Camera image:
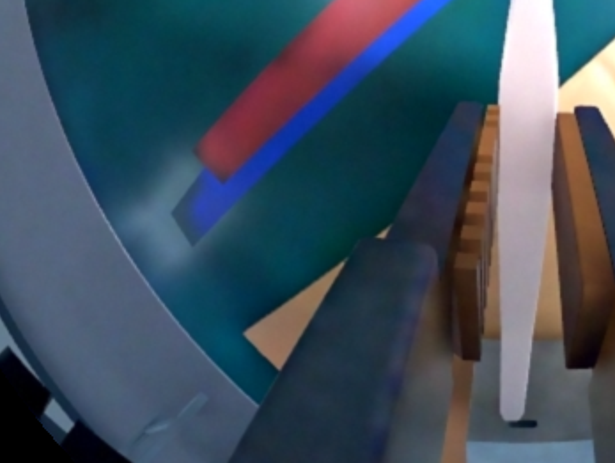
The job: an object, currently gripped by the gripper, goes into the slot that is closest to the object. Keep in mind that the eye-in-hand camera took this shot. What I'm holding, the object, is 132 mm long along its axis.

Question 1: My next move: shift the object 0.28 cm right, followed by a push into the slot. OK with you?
Yes. It's already straight, so go ahead.
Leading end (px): x=511, y=418
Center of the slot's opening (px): x=522, y=424
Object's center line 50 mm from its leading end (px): x=522, y=249
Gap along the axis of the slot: 0.18 cm
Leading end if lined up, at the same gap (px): x=523, y=419
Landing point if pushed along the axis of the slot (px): x=511, y=422
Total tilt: 1°
